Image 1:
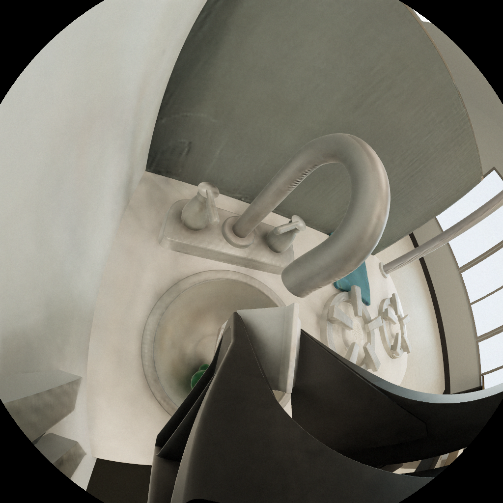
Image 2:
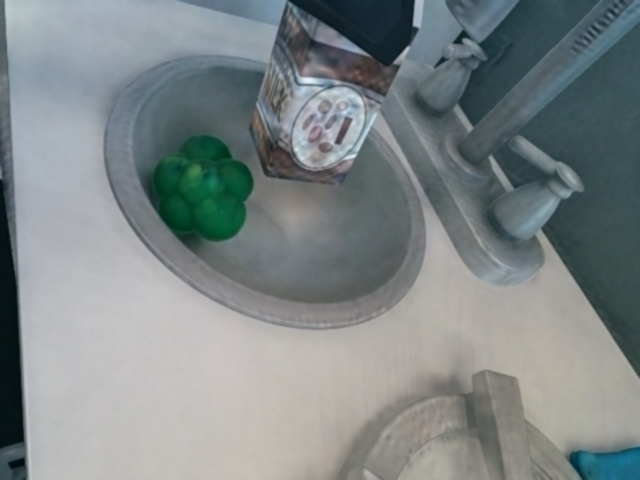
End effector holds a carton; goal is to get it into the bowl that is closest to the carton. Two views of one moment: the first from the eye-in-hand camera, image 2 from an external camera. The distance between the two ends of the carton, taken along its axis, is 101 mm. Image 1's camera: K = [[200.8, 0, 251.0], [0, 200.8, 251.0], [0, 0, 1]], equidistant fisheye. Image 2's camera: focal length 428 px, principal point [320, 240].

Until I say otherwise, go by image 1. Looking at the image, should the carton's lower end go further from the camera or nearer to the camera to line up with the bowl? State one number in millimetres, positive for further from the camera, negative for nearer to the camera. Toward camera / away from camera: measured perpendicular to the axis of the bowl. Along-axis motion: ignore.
2
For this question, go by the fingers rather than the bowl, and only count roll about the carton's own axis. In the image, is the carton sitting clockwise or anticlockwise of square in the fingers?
anticlockwise
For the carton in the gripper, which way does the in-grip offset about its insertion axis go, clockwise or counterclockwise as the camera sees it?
counterclockwise
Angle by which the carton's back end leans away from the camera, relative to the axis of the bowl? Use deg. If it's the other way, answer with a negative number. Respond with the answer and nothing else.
-13
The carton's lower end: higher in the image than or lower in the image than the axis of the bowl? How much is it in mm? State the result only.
0 mm
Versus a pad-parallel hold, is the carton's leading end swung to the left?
No
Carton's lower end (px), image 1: [236, 352]
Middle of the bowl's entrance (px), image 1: [235, 352]
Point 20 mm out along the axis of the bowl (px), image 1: [245, 351]
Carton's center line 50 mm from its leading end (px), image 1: [254, 351]
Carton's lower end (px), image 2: [294, 156]
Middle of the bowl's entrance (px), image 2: [291, 168]
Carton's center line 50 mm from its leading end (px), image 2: [335, 52]
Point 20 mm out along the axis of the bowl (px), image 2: [309, 139]
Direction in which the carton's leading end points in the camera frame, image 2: [-0.36, 0.70, 0.62]
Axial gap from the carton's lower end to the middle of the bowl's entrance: 7 mm
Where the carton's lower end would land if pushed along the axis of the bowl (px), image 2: [289, 165]
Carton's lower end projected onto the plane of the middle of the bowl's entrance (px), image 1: [233, 352]
